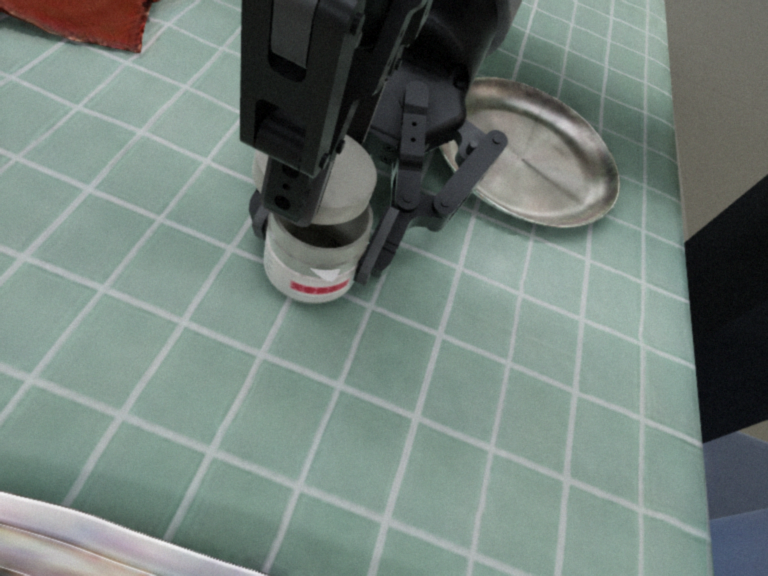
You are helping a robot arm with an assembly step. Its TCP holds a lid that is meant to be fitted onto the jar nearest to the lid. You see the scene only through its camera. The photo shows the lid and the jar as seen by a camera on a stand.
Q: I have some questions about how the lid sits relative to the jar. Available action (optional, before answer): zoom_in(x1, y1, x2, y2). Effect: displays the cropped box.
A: zoom_in(180, 90, 420, 330)
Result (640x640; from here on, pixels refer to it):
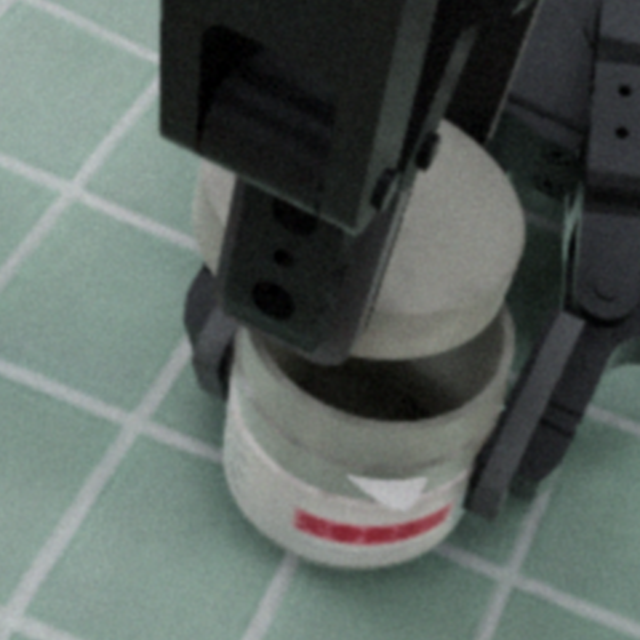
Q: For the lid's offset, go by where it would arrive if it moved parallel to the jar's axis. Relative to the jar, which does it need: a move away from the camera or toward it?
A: toward
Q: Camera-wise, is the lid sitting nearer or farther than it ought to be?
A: farther
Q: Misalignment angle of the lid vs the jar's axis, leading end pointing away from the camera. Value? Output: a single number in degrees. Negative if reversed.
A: -5
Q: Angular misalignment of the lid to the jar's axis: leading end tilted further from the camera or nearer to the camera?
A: nearer
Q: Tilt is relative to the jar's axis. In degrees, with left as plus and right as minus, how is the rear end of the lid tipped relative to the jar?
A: -4°
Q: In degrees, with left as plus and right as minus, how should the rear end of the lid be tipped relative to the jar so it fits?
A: +4°
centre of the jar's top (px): (383, 320)
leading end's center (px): (354, 241)
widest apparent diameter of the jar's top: 276 px
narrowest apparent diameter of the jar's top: 206 px
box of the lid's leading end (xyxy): [191, 133, 505, 360]
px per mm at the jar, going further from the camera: 4.5
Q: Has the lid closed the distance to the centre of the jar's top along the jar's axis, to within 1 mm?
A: no
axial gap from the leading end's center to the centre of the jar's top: 8 mm
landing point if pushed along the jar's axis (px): (347, 275)
